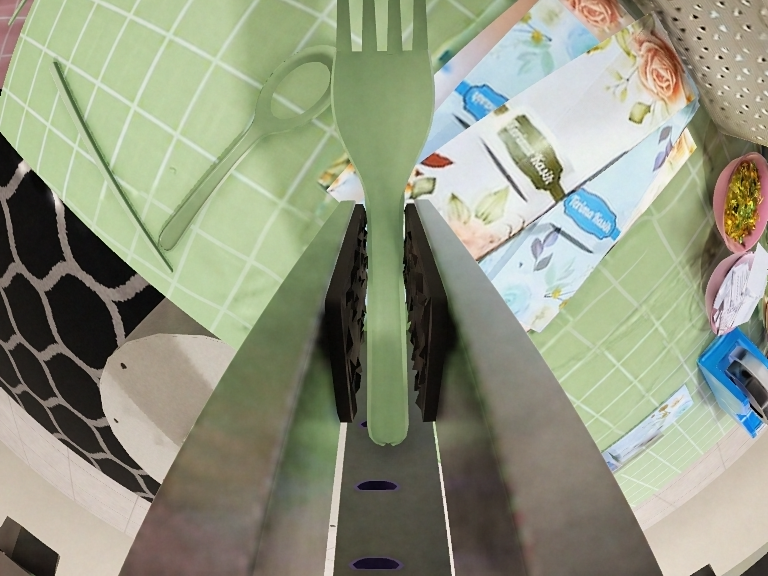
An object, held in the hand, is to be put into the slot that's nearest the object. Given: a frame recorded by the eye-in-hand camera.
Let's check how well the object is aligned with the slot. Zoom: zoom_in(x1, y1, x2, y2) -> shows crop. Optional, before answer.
zoom_in(260, 340, 450, 530)
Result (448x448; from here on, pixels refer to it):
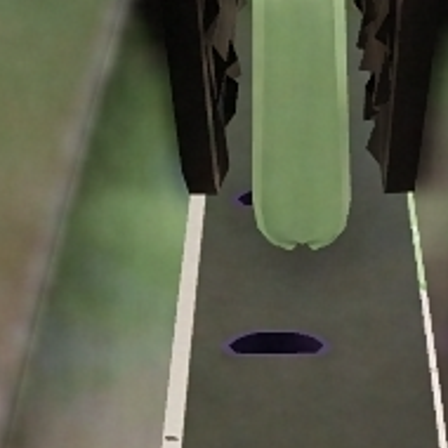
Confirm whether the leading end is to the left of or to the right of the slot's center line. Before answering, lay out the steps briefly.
Leading end at x=301, y=244, slot at x=276, y=342
Gap along the axis ≈ 16.2 mm
Pushed straight in, it lands at x=302, y=296
Its miss has a component of 28.0 px right
Scale that way ≈ 5.67 px/mm
Offset = 28.0 / 5.67 = 4.9 mm
=> right
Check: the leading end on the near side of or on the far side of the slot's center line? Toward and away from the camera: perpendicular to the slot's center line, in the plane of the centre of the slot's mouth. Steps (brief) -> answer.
Leading end at x=301, y=244, slot at x=276, y=342
Gap along the axis ≈ 16.2 mm
Pushed straight in, it lands at x=302, y=296
Its miss has a component of 45.4 px to the far side
Scale that way ≈ 4.58 px/mm
Offset = 45.4 / 4.58 = 9.9 mm
=> far side
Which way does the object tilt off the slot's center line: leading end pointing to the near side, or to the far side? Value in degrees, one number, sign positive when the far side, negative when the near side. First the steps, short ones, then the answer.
Leading end at x=301, y=244
50 mm back along its center line: x=299, y=11
If it were straight, that would be at x=298, y=8
The difference has a component of 3.6 px to the near side
At about 4.62 px/mm, that's 3.6 / 4.62 = 0.8 mm
Its rear end leans asin(0.8 / 50) = 1° that way, so its leading end points to the far side
=> 1
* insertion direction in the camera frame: [0.02, 0.89, 0.46]
